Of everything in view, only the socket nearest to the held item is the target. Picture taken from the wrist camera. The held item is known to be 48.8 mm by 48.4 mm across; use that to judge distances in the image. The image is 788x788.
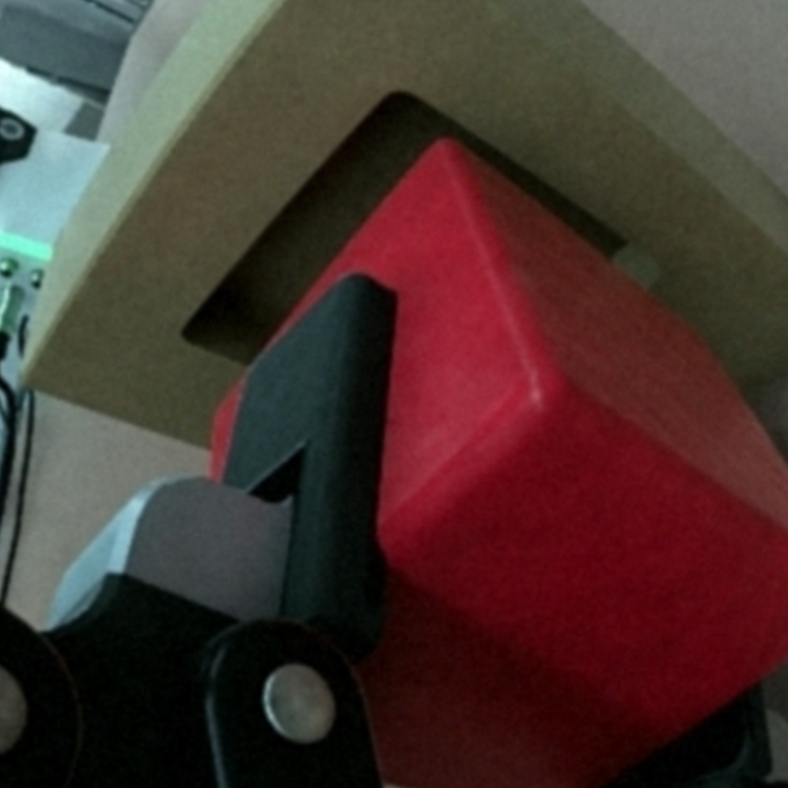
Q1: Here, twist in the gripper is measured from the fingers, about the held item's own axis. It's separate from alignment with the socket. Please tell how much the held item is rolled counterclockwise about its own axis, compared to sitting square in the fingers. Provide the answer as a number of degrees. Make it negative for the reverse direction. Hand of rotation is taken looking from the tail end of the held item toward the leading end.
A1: 0
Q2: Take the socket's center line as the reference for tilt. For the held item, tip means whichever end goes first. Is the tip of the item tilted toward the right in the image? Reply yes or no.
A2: no
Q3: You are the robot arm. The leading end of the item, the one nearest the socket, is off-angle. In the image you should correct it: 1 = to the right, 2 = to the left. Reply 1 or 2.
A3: 1
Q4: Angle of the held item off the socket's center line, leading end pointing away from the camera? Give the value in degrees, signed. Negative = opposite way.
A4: +16
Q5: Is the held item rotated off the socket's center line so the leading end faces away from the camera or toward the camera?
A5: Away
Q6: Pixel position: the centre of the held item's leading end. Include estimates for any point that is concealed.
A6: (461, 370)
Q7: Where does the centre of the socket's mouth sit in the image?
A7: (421, 300)
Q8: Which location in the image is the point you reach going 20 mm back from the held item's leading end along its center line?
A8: (490, 470)
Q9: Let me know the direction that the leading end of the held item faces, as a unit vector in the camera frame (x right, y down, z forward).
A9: [-0.19, -0.63, 0.75]
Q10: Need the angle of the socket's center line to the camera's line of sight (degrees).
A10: 47
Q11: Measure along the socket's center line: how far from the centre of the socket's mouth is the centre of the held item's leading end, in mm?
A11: 12.9 mm
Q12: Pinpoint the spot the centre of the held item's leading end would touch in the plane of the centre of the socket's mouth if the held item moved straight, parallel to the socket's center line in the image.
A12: (450, 301)
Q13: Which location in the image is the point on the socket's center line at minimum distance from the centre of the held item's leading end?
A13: (430, 370)
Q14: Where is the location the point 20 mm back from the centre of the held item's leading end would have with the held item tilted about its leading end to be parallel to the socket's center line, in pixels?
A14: (482, 500)
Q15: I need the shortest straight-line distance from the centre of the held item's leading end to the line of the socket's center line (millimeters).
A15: 4.2
